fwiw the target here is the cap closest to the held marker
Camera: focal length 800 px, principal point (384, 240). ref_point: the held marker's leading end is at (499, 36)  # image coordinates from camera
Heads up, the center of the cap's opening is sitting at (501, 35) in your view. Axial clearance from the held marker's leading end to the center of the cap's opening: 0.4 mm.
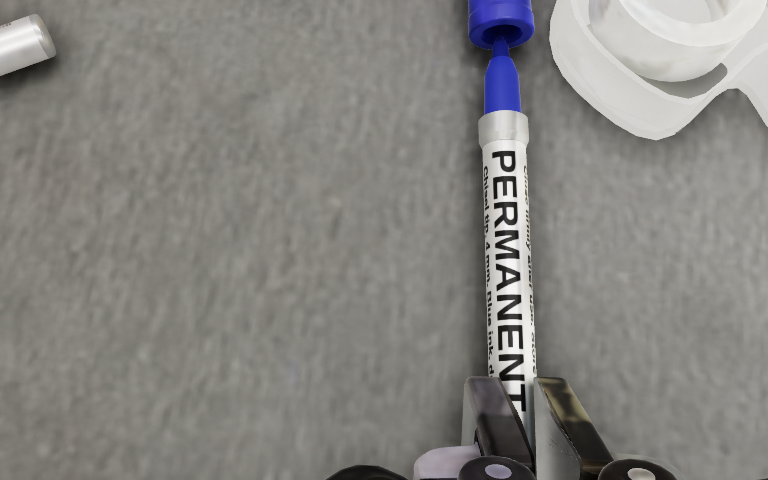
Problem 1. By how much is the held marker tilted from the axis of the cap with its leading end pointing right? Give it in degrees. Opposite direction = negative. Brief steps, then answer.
Leading end at (499, 36)
50 mm back along its center line: (507, 230)
If it were straight, that would be at (514, 235)
The difference has a component of 6.8 px left
At about 4.48 px/mm, that's 6.8 / 4.48 = 1.5 mm
Its back end leans asin(1.5 / 50) = 2° that way, so its leading end points right
Answer: +2
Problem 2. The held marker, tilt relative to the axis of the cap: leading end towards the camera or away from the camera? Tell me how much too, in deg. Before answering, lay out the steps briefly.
Leading end at (499, 36)
50 mm back along its center line: (507, 230)
If it were straight, that would be at (514, 235)
The difference has a component of 4.4 px towards the camera
At about 1.1 px/mm, that's 4.4 / 1.1 = 4.0 mm
Its back end leans asin(4.0 / 50) = 5° that way, so its leading end points away from the camera
Answer: 5° away
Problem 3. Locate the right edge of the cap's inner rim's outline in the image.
(521, 33)
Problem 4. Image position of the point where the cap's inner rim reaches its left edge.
(481, 37)
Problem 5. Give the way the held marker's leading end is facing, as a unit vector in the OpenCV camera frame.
[0.01, -0.95, 0.32]
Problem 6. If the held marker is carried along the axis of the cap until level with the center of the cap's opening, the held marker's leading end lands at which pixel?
(499, 35)
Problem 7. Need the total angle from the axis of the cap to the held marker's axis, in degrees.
5
